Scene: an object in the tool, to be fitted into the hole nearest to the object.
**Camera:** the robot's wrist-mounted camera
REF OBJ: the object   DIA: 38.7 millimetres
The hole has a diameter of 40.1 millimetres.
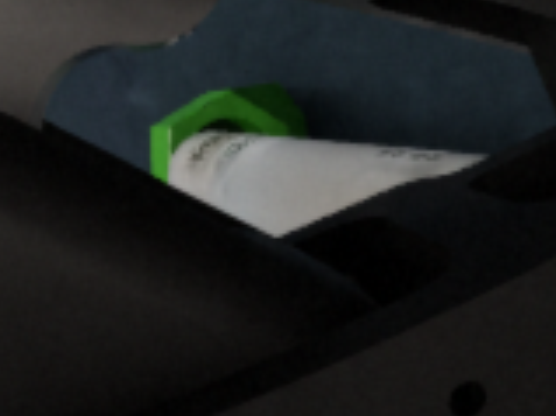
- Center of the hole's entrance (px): (230, 163)
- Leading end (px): (211, 176)
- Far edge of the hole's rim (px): (273, 171)
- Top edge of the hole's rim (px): (239, 117)
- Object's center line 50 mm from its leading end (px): (248, 186)
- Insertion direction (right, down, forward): [-0.30, -0.06, 0.95]
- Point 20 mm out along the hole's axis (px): (246, 165)
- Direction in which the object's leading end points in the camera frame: [-0.28, -0.07, 0.96]
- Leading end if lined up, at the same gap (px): (231, 163)
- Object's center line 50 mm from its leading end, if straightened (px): (250, 185)
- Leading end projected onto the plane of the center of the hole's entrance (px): (210, 176)

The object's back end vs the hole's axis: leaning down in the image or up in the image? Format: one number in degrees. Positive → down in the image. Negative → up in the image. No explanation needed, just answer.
1

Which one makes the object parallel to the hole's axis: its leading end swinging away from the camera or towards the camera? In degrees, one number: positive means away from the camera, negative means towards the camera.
-1

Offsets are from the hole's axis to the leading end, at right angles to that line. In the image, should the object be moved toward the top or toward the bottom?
Top

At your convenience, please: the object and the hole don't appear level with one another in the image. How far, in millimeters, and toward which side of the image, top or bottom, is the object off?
Toward the bottom, 7 mm

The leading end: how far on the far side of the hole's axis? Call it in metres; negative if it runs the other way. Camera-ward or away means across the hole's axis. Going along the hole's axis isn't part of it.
-0.008
